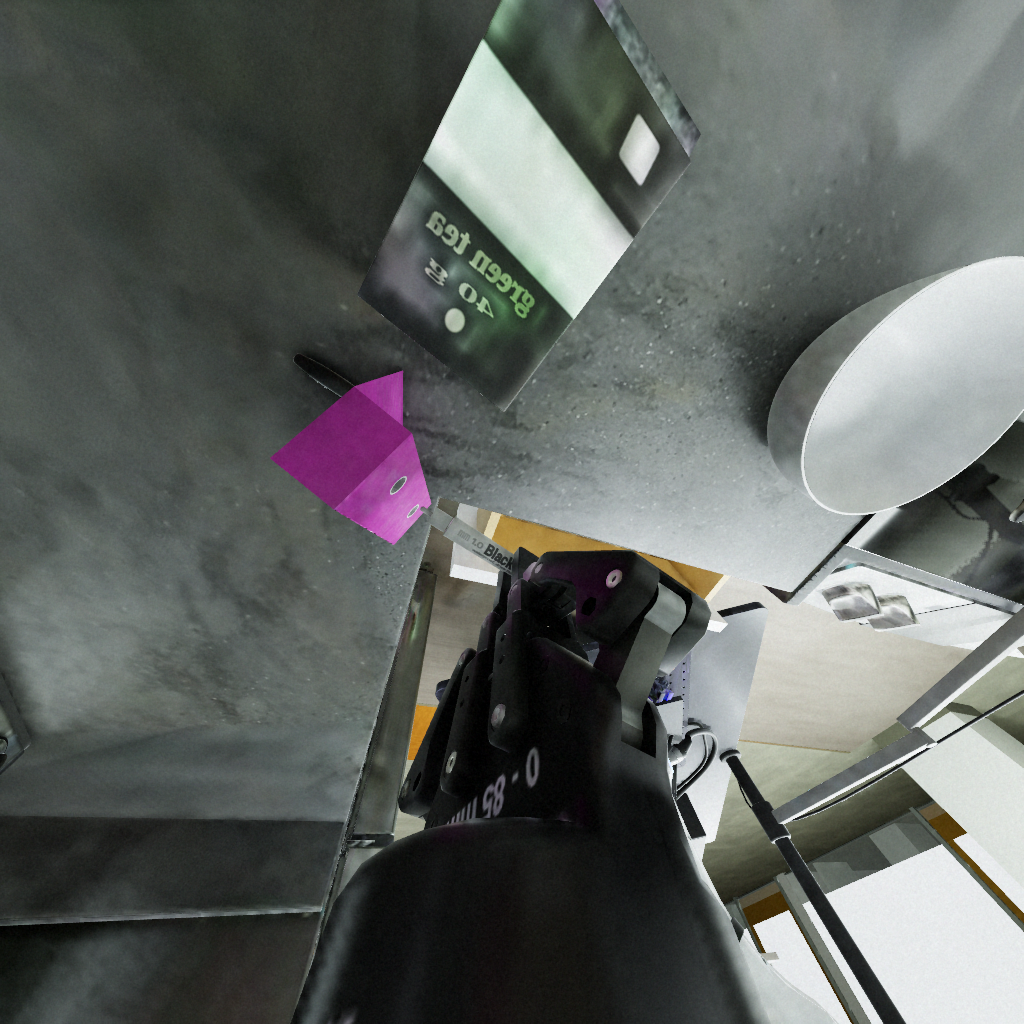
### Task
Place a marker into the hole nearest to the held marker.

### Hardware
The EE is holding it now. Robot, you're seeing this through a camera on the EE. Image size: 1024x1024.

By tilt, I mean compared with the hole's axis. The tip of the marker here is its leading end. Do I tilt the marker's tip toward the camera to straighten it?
No.
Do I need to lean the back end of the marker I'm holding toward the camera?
Yes.
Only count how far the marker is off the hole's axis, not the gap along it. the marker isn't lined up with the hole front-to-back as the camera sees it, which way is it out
forward, toward the camera
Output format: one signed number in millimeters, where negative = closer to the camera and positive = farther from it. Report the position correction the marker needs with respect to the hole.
7.7
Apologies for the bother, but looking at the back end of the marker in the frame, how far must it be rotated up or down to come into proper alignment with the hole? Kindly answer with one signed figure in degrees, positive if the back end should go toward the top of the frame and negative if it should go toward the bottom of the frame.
-7°
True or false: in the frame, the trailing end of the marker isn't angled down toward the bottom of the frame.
True
